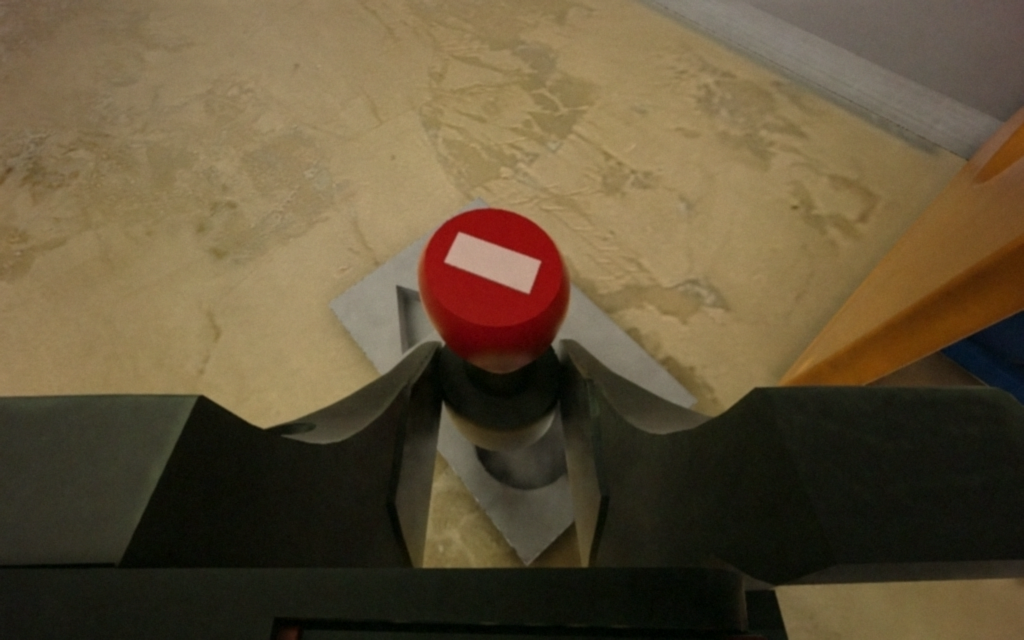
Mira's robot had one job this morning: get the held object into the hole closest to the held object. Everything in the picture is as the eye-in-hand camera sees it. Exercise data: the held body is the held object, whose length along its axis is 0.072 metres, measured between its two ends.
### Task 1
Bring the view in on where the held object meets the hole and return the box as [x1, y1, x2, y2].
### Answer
[320, 190, 730, 600]
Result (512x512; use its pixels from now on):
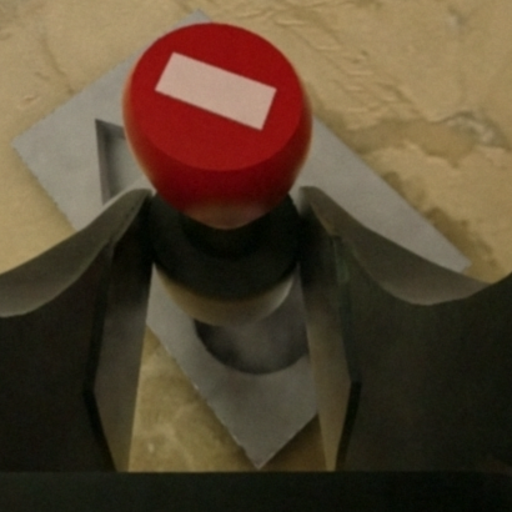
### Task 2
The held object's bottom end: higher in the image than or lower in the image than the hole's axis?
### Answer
Higher
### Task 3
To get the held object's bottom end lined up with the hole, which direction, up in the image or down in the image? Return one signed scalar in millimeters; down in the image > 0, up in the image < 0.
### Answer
8.5
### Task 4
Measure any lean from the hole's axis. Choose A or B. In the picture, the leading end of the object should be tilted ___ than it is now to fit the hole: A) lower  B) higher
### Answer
B
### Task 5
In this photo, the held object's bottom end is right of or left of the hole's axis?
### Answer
Left
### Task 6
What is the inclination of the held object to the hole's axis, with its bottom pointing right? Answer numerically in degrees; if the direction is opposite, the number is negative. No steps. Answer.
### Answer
-3
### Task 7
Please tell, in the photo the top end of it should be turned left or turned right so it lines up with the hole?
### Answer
left
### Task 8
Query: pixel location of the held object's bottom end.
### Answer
(224, 256)
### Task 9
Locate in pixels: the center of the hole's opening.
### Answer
(252, 302)
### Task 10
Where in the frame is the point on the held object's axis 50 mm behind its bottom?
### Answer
(213, 161)
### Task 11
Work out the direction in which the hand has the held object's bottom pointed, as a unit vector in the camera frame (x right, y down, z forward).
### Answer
[0.02, 0.51, 0.86]
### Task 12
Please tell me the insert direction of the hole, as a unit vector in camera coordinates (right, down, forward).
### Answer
[0.07, 0.42, 0.91]
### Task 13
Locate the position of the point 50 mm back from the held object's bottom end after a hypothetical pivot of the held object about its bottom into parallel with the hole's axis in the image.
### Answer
(199, 185)
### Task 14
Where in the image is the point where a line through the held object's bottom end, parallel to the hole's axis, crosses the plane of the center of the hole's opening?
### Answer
(230, 274)
